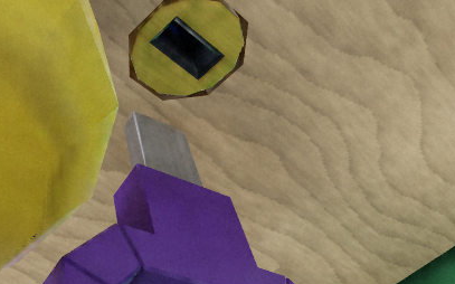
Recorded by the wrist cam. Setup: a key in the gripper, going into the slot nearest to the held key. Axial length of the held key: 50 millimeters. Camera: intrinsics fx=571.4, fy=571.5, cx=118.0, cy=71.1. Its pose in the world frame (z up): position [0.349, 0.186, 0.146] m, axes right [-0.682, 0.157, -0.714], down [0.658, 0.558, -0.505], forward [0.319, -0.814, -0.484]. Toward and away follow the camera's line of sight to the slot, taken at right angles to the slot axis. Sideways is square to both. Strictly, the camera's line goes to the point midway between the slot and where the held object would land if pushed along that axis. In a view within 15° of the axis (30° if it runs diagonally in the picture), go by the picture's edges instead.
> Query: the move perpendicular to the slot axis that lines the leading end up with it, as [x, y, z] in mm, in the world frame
[-8.9, 0.0, -2.4]

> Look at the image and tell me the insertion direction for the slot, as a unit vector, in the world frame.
[0.00, -1.00, 0.02]

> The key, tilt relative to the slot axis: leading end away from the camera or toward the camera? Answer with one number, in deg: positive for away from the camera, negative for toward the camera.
4

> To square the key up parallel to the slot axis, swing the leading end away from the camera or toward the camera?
toward

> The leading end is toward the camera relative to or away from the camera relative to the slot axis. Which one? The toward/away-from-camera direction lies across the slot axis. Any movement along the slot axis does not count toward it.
away

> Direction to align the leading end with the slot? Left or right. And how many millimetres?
right, 9.1 mm

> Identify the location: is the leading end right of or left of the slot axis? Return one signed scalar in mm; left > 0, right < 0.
9.1

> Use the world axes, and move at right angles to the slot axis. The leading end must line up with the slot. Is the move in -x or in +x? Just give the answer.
-x

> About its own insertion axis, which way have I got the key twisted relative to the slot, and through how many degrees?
Counterclockwise, through 15 degrees.

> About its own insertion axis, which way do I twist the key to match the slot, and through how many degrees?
Clockwise, through 15 degrees.

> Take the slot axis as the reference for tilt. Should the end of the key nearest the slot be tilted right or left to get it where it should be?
left

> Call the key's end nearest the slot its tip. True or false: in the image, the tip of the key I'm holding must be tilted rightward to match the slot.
False

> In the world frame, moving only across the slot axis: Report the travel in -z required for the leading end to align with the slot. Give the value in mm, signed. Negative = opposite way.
2.4
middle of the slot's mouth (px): (187, 49)
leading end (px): (152, 121)
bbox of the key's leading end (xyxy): [123, 106, 180, 137]
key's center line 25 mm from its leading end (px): (190, 259)
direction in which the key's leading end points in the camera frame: [-0.12, -0.53, 0.84]
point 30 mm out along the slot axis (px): (256, 188)
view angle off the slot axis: 37°
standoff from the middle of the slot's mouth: 10.7 mm
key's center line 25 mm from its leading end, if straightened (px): (201, 265)
